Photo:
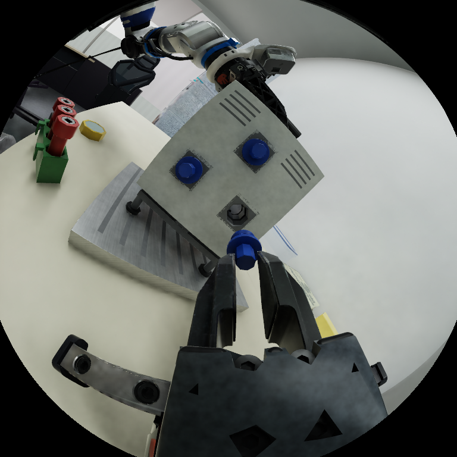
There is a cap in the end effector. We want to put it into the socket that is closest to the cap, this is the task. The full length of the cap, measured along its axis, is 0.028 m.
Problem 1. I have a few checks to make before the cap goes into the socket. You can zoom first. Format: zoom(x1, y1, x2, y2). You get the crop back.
zoom(200, 190, 300, 290)
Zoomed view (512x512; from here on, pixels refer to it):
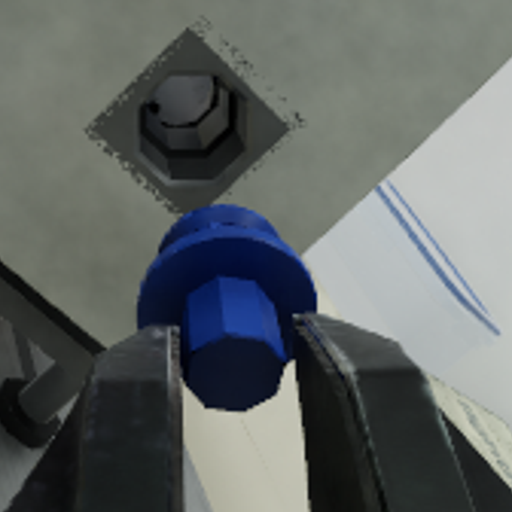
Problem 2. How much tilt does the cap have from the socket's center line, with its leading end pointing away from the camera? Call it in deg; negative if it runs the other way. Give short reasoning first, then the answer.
Leading end at [220, 255]
20 mm back along its center line: [230, 336]
If it were straight, that would be at [238, 322]
The difference has a component of 10.7 px farther from the camera
At about 7.19 px/mm, that's 10.7 / 7.19 = 1.5 mm
Its back end leans asin(1.5 / 20) = 4° that way, so its leading end points closer to the camera
Answer: -4
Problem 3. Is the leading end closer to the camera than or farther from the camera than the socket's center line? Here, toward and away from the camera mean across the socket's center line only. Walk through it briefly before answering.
Leading end at [220, 255], socket at [192, 130]
Gap along the axis ≈ 32.2 mm
Pushed straight in, it lands at [199, 181]
Its miss has a component of 51.4 px farther from the camera
Scale that way ≈ 5.48 px/mm
Offset = 51.4 / 5.48 = 9.4 mm
Answer: farther
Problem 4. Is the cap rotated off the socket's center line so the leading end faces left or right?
right
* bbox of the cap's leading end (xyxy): [159, 201, 280, 307]
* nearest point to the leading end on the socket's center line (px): [212, 193]
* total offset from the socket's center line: 9.5 mm
